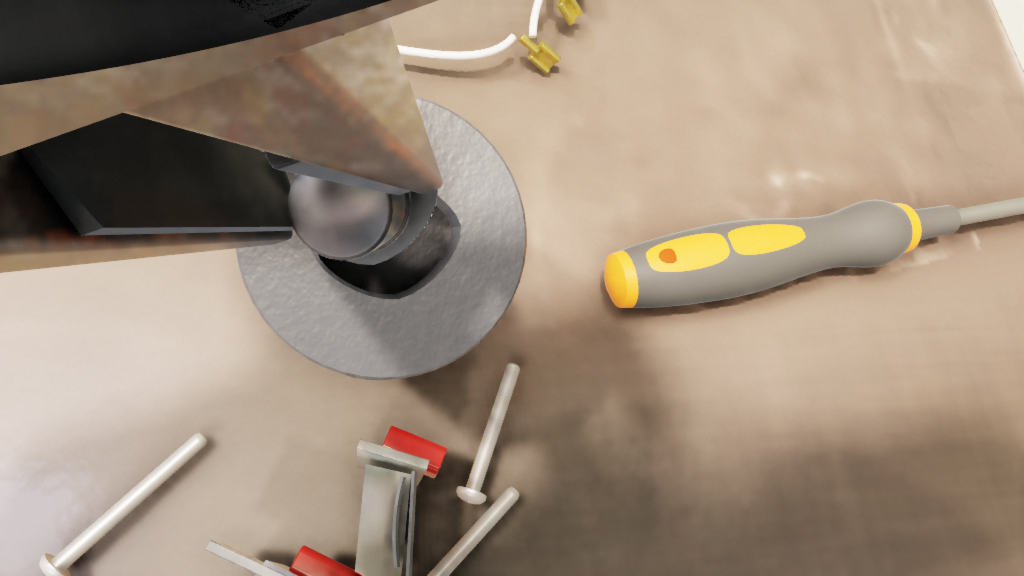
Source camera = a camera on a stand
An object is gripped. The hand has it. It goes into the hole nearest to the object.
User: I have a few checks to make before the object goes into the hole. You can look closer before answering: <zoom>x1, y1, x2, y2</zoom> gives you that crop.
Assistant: <zoom>170, 70, 530, 430</zoom>
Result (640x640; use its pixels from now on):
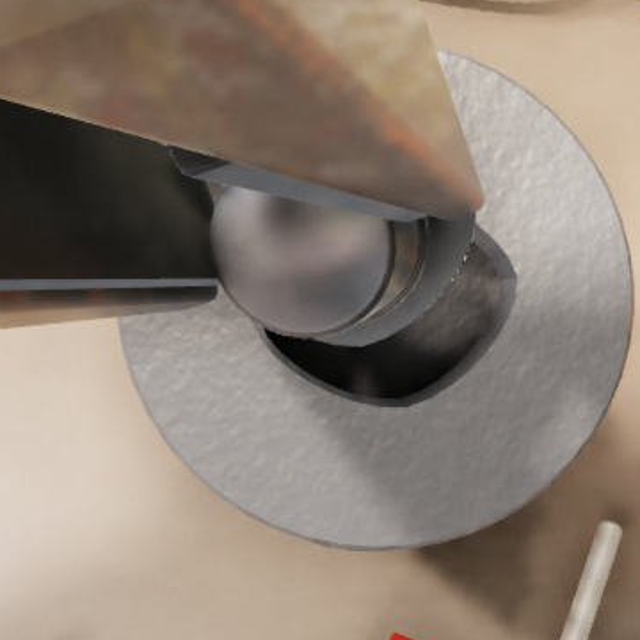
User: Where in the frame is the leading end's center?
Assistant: (343, 233)
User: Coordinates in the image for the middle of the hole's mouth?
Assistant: (386, 297)
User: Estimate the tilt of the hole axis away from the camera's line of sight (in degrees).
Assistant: 2
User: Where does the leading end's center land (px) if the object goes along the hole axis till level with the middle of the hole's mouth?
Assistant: (343, 238)
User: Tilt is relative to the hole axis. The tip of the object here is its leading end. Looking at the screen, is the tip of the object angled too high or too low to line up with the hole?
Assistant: Too high
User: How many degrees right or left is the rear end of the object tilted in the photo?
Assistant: 15° left.
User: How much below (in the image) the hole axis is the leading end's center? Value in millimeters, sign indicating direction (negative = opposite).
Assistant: -5.8
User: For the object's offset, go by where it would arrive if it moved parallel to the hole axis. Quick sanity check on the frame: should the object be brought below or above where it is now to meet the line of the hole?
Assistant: Below
